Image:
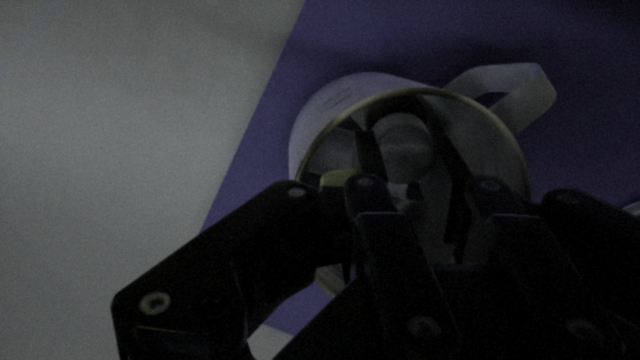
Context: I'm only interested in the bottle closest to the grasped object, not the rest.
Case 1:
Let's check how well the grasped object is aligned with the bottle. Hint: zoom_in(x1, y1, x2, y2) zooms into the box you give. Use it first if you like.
zoom_in(340, 100, 450, 210)
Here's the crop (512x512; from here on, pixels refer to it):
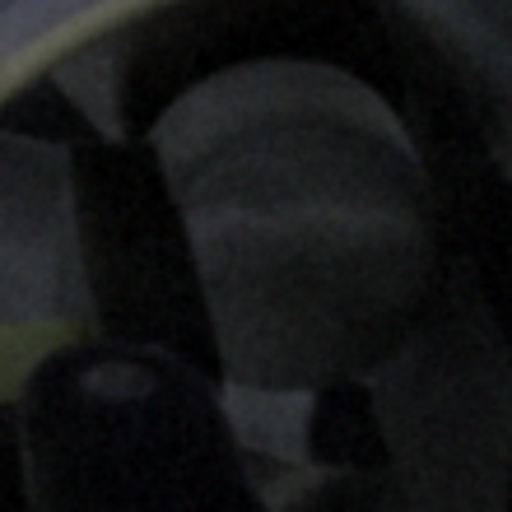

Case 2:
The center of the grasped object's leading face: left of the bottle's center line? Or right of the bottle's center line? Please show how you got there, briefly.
Leading end at (270, 190), bottle at (290, 111)
Gap along the axis ≈ 8.3 mm
Pushed straight on, it lands at (247, 170)
Its miss has a component of 39.6 px left
Scale that way ≈ 12.51 px/mm
Offset = 39.6 / 12.51 = 3.2 mm
Answer: left

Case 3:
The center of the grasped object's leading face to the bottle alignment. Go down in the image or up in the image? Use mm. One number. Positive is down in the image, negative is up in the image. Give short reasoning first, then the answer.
Leading end at (270, 190), bottle at (290, 111)
Gap along the axis ≈ 8.3 mm
Pushed straight on, it lands at (247, 170)
Its miss has a component of 59.3 px down in the image
Scale that way ≈ 12.56 px/mm
Offset = 59.3 / 12.56 = 4.7 mm
Answer: -4.7

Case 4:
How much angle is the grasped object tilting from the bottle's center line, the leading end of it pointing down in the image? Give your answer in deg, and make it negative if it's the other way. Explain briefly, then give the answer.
Leading end at (270, 190)
10 mm back along its center line: (292, 246)
If it were straight, that would be at (301, 216)
The difference has a component of 30.3 px down in the image
At about 13.69 px/mm, that's 30.3 / 13.69 = 2.2 mm
Its tail end leans asin(2.2 / 10) = 13° that way, so its leading end points up in the image
Answer: -13

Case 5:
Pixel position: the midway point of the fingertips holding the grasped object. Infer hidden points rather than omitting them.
(266, 272)

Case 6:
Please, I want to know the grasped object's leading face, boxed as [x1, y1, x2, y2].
[130, 58, 412, 315]

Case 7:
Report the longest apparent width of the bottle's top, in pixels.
207 px

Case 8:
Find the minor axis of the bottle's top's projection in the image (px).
195 px
